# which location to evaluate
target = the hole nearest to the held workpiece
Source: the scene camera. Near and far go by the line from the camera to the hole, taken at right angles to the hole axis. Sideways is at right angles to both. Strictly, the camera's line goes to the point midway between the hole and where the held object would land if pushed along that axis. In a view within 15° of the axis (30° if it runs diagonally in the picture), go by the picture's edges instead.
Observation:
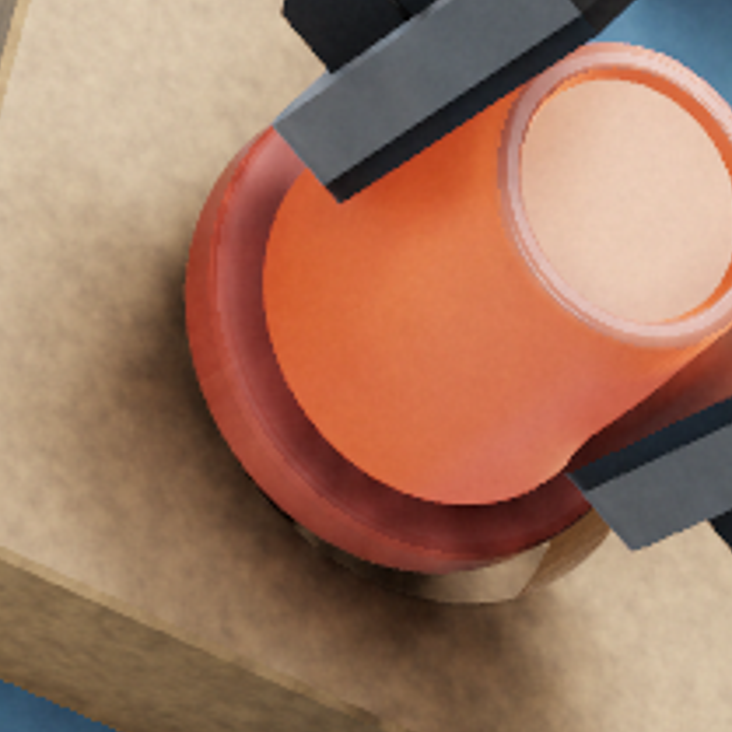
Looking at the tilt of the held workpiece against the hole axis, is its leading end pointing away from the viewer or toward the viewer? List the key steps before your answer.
If it were straight, the held workpiece would be seen about 38° from end-on
It's seen about 33° from end-on
Its tail end leans 38 - 33 = 5° toward the viewer, so its leading end points away from the viewer
Answer: Away

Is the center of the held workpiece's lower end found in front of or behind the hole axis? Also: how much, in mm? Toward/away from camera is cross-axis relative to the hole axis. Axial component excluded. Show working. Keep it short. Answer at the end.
Leading end at [404, 334], hole at [423, 351]
Gap along the axis ≈ 3.6 mm
Pushed straight in, it lands at [377, 353]
Its miss has a component of 38.3 px toward the viewer
Scale that way ≈ 11.71 px/mm
Offset = 38.3 / 11.71 = 3.3 mm
Answer: 3.3 mm in front
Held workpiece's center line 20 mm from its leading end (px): [553, 245]
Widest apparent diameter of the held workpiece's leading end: 498 px
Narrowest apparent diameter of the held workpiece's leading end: 414 px
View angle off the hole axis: 38°
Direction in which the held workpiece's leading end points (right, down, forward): [-0.46, 0.26, 0.85]
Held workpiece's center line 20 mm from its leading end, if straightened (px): [563, 224]
